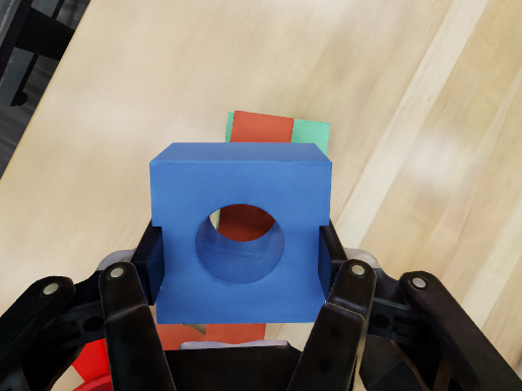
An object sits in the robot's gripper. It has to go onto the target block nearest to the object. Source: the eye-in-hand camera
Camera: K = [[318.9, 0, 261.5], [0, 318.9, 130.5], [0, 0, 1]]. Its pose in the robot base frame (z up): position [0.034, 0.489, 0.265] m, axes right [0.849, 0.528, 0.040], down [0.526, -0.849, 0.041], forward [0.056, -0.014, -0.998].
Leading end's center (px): x=244, y=210
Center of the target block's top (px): x=247, y=235
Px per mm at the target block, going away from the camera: 1.6
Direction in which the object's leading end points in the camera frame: [-0.03, -0.17, 0.98]
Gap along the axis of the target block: 19.8 mm
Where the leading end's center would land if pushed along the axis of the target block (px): x=244, y=200
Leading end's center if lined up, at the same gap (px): x=247, y=249
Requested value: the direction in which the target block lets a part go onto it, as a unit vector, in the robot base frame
[0.00, 0.00, -1.00]
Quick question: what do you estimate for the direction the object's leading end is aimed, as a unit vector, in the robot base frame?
[-0.06, 0.12, -0.99]
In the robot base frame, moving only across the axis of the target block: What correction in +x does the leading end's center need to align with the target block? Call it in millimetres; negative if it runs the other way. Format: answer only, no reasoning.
13.0
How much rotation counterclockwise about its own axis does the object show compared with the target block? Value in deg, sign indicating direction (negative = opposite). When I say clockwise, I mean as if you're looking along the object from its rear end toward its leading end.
7
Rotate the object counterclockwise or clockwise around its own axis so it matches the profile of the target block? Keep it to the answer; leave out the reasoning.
Clockwise
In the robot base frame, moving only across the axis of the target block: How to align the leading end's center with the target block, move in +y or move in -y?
-y
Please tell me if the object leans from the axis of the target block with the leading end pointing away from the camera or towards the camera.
Towards
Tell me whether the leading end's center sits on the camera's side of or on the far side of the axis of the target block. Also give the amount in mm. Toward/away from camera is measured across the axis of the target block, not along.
Camera's side, 21.7 mm
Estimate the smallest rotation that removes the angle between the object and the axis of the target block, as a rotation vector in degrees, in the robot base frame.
[-7, -4, 0]
